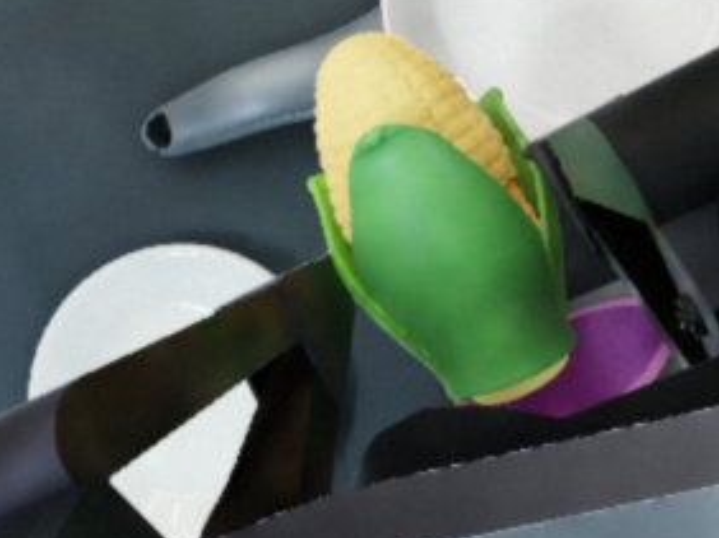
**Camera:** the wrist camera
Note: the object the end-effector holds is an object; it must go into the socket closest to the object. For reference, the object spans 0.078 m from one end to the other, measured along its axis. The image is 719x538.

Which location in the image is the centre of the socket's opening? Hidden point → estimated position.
(564, 362)
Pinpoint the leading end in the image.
(520, 375)
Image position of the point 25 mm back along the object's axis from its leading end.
(468, 271)
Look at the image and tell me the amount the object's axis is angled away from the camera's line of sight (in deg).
70
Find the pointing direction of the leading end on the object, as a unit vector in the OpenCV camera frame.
[0.45, 0.89, 0.11]
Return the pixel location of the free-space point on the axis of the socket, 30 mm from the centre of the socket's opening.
(505, 240)
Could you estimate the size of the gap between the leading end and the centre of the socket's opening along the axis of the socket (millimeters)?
3.0
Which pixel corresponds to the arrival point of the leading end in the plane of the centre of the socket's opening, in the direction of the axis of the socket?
(526, 387)
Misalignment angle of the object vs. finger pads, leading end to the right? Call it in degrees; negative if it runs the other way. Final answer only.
0
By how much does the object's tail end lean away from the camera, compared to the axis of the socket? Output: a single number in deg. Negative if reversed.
4
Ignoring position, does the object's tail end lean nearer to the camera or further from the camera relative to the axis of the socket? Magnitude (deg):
4 degrees further
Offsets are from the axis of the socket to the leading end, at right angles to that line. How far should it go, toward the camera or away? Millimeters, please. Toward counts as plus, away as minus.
-3.1 mm
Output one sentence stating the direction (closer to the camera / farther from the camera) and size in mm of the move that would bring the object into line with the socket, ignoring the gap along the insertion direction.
Move it 3.1 mm farther from the camera.
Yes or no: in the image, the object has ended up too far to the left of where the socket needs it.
Yes
